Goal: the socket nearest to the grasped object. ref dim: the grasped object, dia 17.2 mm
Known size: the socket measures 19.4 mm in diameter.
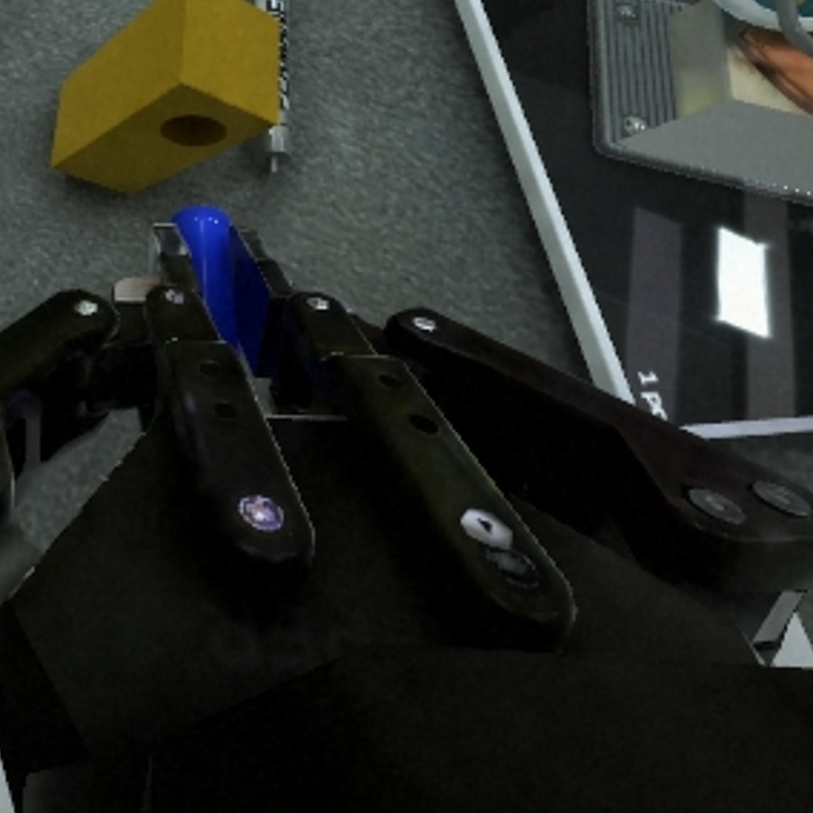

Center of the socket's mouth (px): (193, 131)
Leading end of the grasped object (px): (199, 220)
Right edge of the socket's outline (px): (227, 132)
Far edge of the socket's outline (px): (192, 146)
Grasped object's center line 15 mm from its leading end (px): (202, 267)
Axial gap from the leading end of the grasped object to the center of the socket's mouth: 25 mm
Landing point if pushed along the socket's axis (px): (203, 143)
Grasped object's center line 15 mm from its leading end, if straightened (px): (196, 271)

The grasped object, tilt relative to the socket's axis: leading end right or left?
Left

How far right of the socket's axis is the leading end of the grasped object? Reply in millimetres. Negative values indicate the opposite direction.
3

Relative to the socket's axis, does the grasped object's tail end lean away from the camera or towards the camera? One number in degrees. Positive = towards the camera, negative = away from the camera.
10

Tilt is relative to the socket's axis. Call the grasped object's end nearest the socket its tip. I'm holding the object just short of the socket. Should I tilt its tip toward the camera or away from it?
Toward the camera.

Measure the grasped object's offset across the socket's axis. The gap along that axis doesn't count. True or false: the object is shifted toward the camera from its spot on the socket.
False
